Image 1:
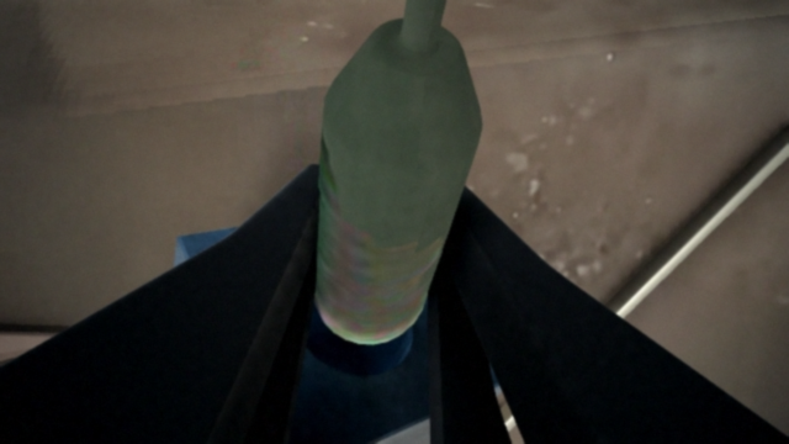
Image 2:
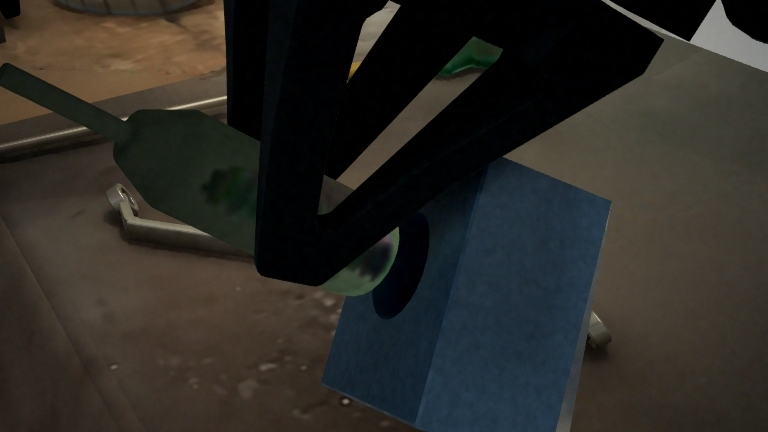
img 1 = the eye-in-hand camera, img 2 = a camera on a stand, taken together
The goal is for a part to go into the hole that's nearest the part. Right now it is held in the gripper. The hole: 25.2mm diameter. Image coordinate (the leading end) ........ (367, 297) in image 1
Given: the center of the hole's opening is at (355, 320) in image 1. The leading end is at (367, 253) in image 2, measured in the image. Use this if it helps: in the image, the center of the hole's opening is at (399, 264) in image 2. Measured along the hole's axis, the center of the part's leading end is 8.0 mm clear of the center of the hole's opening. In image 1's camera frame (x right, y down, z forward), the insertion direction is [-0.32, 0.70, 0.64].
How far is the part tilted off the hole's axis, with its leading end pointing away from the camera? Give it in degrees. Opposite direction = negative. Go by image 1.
15
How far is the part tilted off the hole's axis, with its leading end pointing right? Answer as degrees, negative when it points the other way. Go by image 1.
7
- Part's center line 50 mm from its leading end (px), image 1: (404, 108)
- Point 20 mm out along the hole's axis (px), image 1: (385, 257)
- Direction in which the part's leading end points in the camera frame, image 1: [-0.13, 0.58, 0.80]
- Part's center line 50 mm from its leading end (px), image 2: (172, 157)
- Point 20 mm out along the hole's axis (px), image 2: (318, 237)
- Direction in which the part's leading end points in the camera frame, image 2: [0.71, 0.38, 0.59]
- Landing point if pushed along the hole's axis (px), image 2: (399, 263)
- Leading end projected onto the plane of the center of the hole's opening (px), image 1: (356, 321)
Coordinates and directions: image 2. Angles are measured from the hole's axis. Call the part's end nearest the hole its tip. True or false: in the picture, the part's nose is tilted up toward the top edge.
False
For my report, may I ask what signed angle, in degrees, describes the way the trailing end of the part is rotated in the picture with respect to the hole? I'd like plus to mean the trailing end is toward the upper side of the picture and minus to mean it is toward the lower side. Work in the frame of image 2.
+6°
